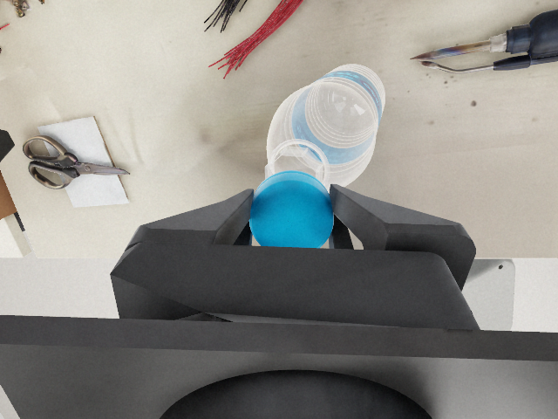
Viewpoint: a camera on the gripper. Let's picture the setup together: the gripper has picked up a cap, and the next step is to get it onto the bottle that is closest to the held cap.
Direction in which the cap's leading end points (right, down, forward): [0.03, -0.37, 0.93]
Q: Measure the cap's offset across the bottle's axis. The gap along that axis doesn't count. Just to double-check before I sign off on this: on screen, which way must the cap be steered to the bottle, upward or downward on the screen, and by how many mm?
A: Upward, 4 mm
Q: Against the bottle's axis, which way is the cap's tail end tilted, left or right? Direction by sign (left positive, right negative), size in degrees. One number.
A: -15
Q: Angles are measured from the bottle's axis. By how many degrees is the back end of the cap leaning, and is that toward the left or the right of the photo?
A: 15°, toward the right.
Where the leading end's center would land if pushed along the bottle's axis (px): [303, 188]
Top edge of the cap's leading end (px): [292, 169]
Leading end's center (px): [291, 208]
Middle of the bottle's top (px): [291, 179]
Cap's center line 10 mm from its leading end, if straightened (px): [284, 219]
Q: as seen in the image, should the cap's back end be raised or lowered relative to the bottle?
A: it should be lowered.
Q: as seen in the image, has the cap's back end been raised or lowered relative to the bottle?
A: it's been raised.
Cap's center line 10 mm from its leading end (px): [291, 217]
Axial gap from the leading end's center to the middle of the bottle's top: 22 mm
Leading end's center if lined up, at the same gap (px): [277, 198]
